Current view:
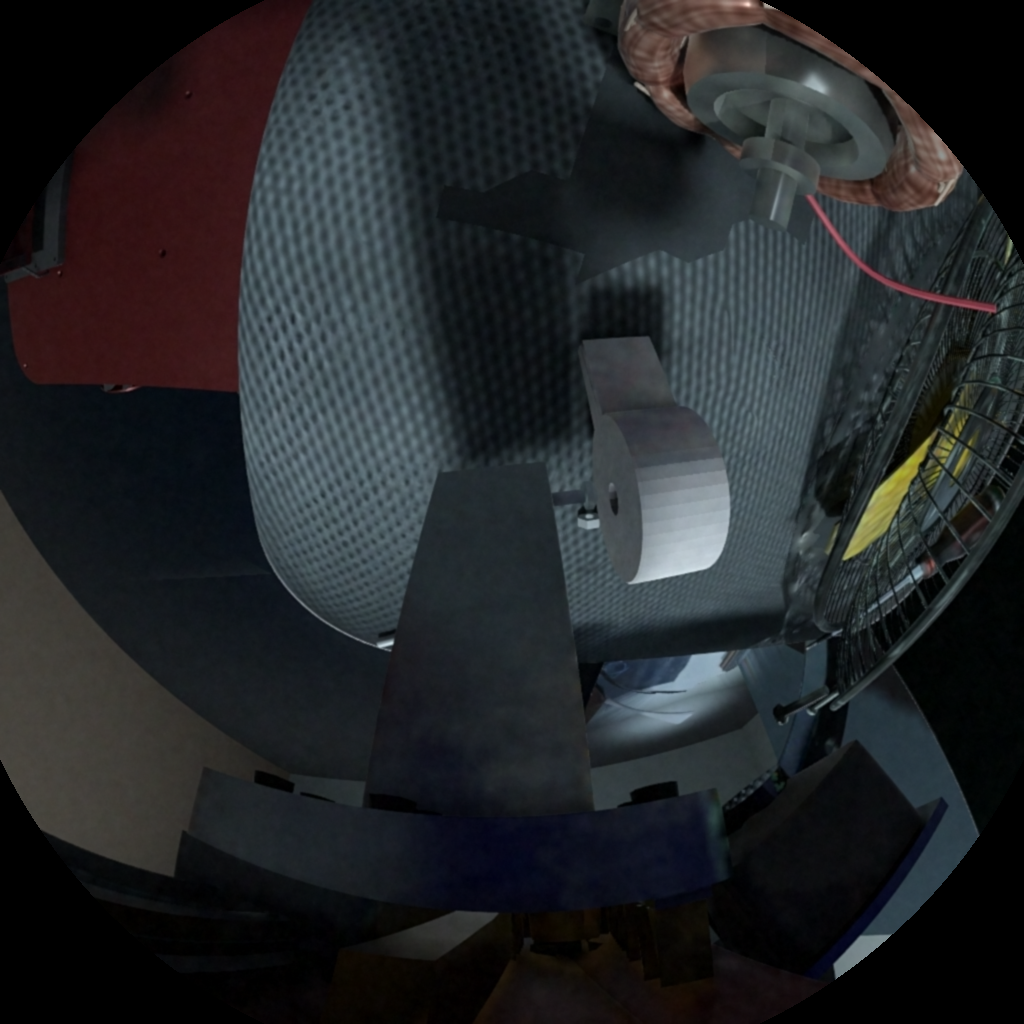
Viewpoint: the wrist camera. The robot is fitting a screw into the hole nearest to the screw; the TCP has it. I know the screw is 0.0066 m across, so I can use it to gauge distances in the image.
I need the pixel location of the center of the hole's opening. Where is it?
(613, 499)

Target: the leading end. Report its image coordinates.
(596, 494)

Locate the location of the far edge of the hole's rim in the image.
(609, 499)

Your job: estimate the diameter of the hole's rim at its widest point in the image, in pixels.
33 px

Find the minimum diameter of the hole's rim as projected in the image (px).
8 px

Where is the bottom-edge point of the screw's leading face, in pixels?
(597, 508)

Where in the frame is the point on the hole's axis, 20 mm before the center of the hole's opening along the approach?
(530, 511)

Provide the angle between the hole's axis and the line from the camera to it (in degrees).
75°

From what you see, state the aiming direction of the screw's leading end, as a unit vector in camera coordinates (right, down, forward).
[0.99, -0.12, -0.01]

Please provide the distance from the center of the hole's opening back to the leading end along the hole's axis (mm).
4.7 mm

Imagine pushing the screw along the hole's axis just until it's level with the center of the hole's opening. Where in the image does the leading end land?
(615, 491)

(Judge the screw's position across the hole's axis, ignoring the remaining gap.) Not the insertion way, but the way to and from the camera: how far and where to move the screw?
3.0 mm farther from the camera

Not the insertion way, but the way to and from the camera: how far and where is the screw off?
3.0 mm too close to the camera

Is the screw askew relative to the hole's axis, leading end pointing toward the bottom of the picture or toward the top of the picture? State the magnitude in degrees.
down, 1°
